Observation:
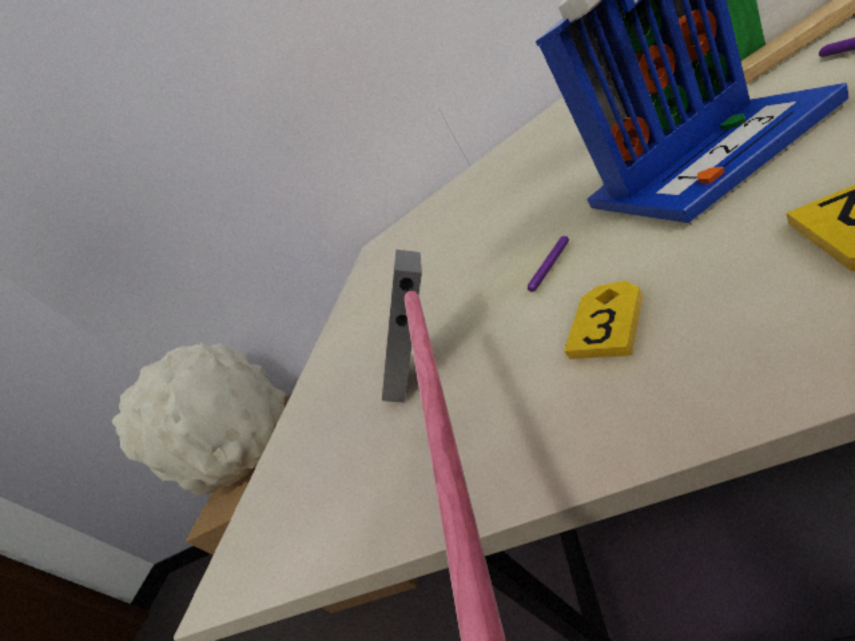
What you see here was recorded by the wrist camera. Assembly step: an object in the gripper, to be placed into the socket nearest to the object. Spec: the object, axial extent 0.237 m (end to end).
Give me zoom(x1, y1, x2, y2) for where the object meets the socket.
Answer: zoom(350, 220, 490, 360)
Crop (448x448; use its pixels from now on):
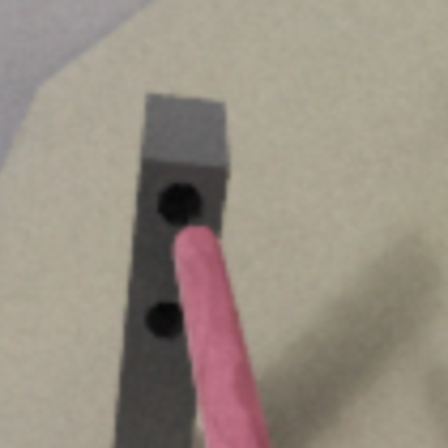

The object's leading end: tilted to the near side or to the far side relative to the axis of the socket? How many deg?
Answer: far side, 1°

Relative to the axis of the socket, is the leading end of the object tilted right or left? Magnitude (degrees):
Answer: left, 5°

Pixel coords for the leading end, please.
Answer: [193, 232]

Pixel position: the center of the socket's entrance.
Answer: [180, 204]

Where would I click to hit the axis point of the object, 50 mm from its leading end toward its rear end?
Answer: [219, 356]

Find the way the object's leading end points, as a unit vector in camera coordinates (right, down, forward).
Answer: [-0.13, -0.48, 0.87]

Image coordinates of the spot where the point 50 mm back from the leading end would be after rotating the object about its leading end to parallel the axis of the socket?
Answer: [194, 359]

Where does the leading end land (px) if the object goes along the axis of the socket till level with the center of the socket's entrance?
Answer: [193, 204]
